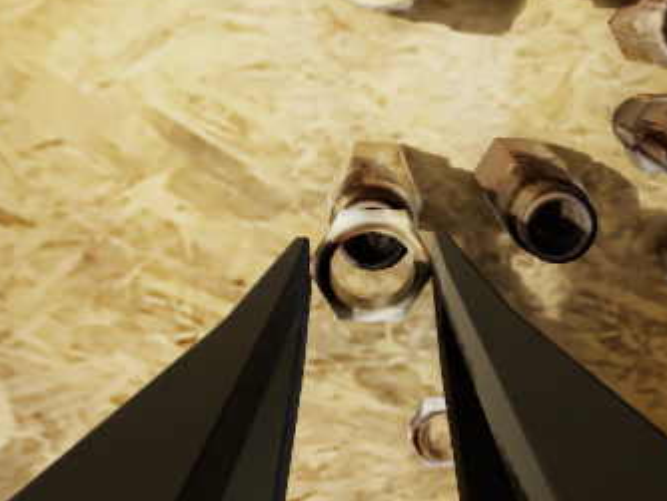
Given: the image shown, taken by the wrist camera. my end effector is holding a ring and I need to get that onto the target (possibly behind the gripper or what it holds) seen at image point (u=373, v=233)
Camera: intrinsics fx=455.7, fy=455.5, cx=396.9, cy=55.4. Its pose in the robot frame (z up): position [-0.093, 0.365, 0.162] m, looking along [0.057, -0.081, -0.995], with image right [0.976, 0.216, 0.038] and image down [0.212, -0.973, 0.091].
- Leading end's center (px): (372, 260)
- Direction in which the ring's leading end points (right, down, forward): [-0.05, -0.14, 0.99]
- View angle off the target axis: 26.6°
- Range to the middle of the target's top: 13.2 cm
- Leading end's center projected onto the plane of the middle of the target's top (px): (373, 228)

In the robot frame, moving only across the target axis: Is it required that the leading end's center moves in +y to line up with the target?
No

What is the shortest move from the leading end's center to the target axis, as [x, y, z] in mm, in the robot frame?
[0.5, -1.6, 0.0]

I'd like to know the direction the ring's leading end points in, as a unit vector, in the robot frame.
[-0.02, 0.05, -1.00]

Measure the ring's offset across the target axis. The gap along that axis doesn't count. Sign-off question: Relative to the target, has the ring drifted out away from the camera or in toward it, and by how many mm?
In toward the camera, 2 mm

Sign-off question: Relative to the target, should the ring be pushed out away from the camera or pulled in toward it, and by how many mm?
Out away from the camera, 2 mm
